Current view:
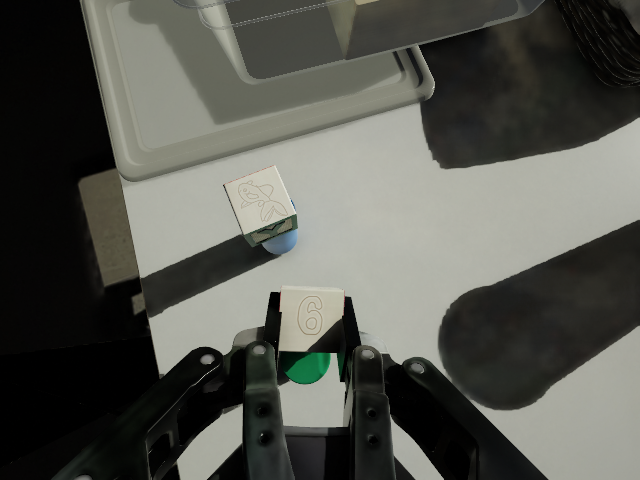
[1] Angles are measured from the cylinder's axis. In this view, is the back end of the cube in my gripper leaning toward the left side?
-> No

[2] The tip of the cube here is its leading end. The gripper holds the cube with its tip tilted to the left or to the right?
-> The tip is tilted to the left.

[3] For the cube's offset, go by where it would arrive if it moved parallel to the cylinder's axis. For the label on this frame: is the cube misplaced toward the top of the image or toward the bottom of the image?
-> Top

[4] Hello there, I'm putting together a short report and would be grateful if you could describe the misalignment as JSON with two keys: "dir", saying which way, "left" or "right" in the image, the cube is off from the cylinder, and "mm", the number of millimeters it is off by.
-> {"dir": "right", "mm": 0.9}

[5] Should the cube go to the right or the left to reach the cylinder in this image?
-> The left

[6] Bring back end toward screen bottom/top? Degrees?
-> Toward screen top, 7.8°
